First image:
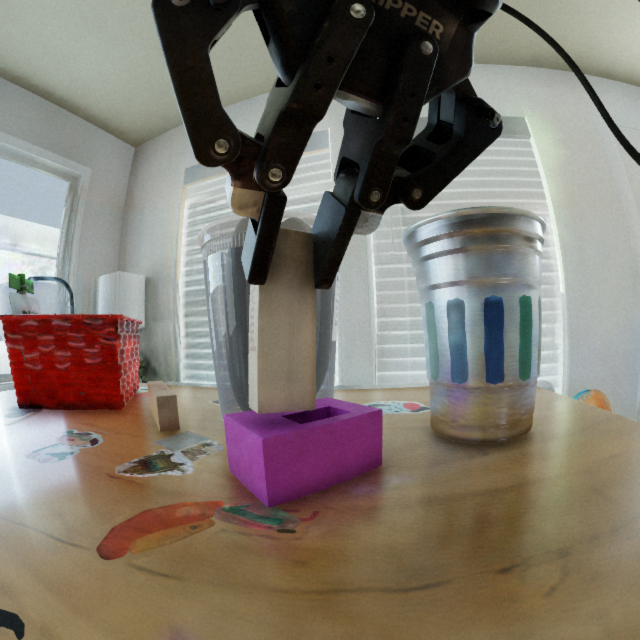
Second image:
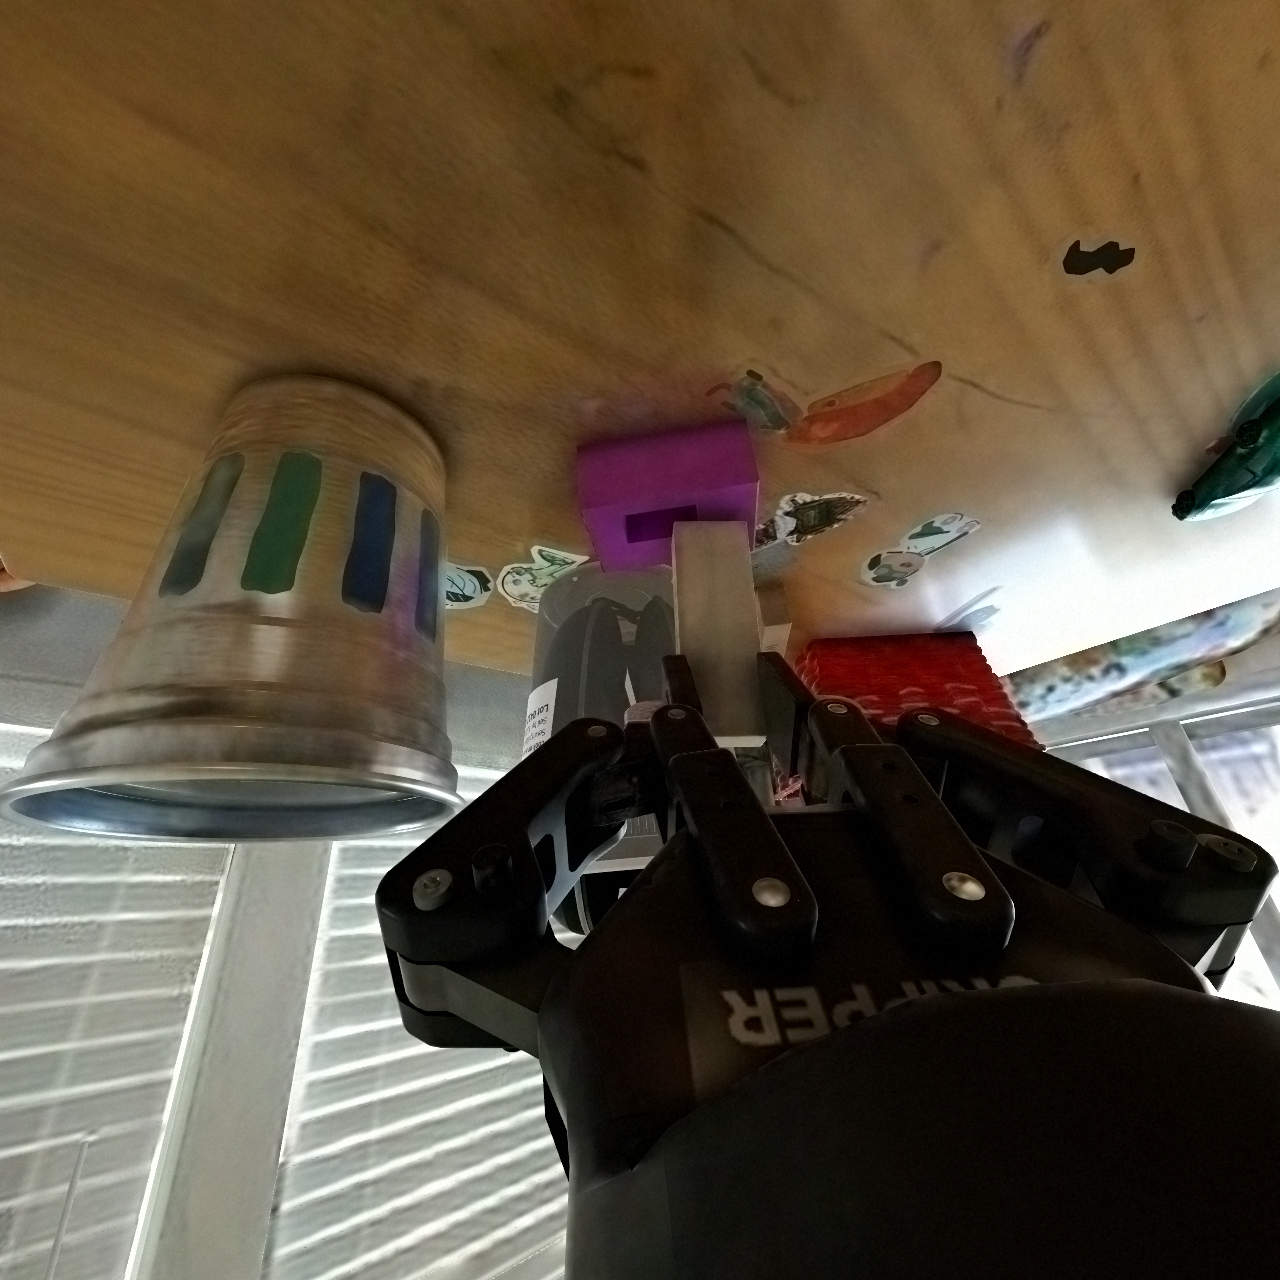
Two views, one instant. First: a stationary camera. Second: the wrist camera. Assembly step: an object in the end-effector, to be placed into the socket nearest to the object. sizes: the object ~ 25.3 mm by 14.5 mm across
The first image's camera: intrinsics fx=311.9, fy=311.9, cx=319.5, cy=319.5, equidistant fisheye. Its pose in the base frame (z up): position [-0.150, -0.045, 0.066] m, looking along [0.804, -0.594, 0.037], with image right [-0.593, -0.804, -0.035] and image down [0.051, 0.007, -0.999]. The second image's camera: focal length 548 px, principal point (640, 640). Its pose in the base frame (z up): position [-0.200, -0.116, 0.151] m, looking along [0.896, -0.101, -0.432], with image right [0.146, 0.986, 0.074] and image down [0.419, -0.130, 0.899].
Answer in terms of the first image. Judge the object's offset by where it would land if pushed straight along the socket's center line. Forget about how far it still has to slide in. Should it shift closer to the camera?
No
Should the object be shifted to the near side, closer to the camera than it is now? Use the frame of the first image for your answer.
No
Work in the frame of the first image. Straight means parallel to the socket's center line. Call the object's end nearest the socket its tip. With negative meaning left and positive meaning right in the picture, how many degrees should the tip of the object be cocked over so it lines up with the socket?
2°
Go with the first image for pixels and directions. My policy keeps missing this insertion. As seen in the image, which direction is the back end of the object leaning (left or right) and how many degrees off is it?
Right, 2 degrees
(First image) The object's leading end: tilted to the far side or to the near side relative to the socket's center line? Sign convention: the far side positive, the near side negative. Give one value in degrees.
-3
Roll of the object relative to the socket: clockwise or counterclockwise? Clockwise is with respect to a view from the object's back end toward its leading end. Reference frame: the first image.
Clockwise
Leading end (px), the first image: (281, 409)
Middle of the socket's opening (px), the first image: (316, 414)
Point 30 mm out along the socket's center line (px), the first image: (314, 347)
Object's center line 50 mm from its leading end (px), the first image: (282, 291)
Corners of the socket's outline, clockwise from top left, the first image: (280, 415), (329, 406), (351, 412), (300, 424)
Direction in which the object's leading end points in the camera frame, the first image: [0.00, 1.00, -0.09]
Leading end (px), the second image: (707, 532)
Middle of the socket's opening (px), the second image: (661, 524)
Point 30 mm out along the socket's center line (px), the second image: (669, 596)
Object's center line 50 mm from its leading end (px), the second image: (717, 662)
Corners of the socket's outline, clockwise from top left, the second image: (620, 516), (698, 504), (700, 532), (627, 543)
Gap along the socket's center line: 5 mm
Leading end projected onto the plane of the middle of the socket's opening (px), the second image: (706, 522)
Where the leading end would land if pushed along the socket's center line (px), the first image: (282, 419)
